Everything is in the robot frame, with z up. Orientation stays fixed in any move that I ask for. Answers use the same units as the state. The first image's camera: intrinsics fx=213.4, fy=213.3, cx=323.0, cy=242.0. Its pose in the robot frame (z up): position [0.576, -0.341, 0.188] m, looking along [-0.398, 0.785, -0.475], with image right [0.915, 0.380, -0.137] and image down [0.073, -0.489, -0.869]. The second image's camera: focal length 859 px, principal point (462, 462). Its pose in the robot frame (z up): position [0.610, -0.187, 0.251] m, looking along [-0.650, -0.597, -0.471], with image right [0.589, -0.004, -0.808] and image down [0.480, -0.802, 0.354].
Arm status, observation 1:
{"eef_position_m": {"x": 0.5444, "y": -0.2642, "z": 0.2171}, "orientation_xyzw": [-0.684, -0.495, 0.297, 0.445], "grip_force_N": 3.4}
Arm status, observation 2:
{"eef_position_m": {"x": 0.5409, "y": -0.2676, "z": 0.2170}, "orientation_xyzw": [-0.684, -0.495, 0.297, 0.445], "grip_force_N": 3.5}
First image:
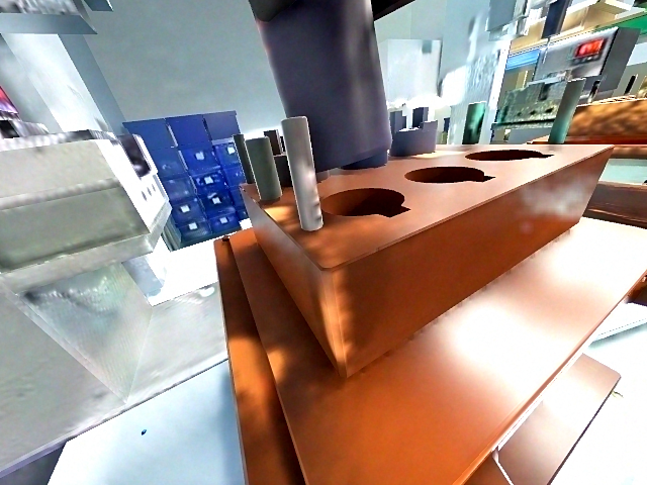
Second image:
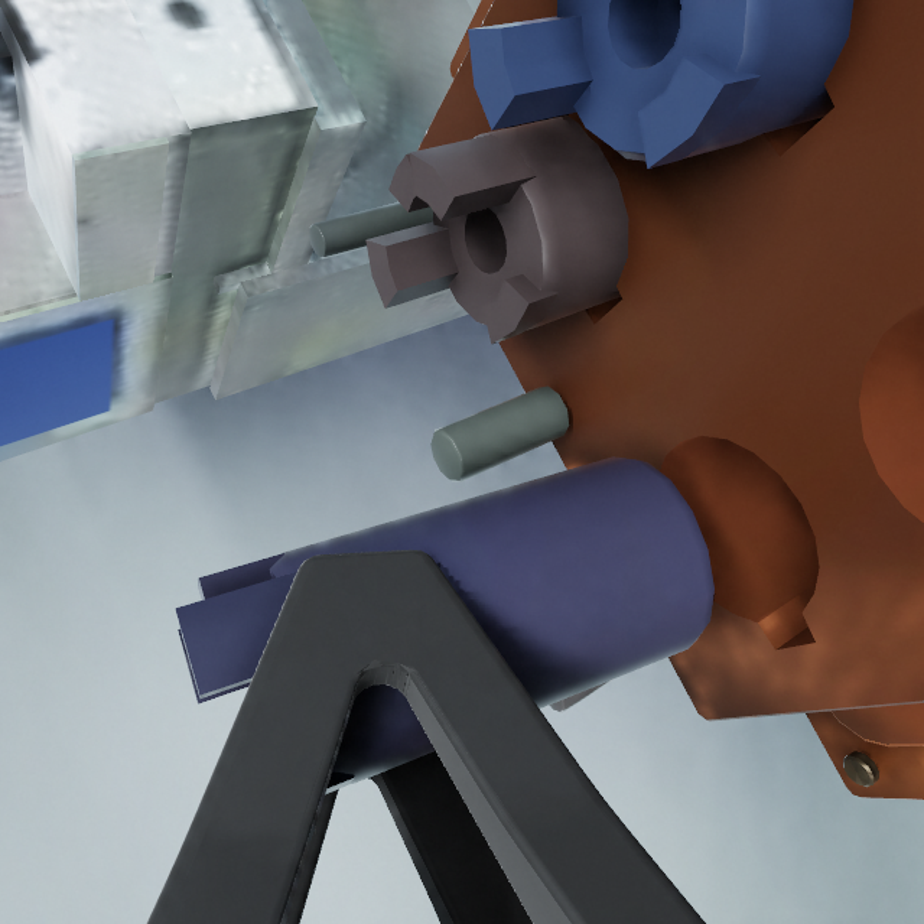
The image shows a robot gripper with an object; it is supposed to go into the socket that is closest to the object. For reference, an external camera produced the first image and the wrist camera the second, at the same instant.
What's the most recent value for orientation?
[-0.684, -0.495, 0.297, 0.445]
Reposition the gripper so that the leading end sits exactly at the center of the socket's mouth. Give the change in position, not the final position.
{"x": 0.0054, "y": -0.0016, "z": -0.0132}
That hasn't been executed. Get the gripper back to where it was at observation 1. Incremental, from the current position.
{"x": 0.0035, "y": 0.0034, "z": 0.0001}
